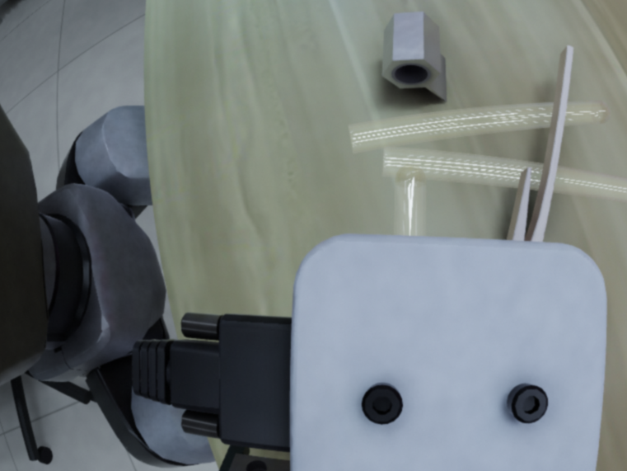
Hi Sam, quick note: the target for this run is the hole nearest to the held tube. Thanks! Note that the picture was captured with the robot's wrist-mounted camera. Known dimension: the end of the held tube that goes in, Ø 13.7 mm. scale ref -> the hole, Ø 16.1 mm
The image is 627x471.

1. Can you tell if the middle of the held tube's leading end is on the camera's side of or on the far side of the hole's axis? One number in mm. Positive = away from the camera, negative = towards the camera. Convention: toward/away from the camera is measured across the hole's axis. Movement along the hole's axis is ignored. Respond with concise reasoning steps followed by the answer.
Leading end at (410, 165), hole at (411, 74)
Gap along the axis ≈ 48.3 mm
Pushed straight in, it lands at (411, 76)
Its miss has a component of 2.5 px away from the camera
Scale that way ≈ 1.13 px/mm
Offset = 2.5 / 1.13 = 2.2 mm
Answer: 2.2

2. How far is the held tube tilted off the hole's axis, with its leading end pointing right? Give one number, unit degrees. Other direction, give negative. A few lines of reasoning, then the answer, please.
Leading end at (410, 165)
30 mm back along its center line: (409, 230)
If it were straight, that would be at (409, 229)
The difference has a component of 0.2 px right
At about 2.31 px/mm, that's 0.2 / 2.31 = 0.1 mm
Its back end leans asin(0.1 / 30) = 0° that way
Answer: 0
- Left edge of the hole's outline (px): (394, 74)
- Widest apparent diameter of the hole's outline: 33 px
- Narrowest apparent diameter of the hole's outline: 18 px
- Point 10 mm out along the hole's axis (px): (411, 91)
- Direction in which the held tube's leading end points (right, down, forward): [0.02, -1.00, 0.05]
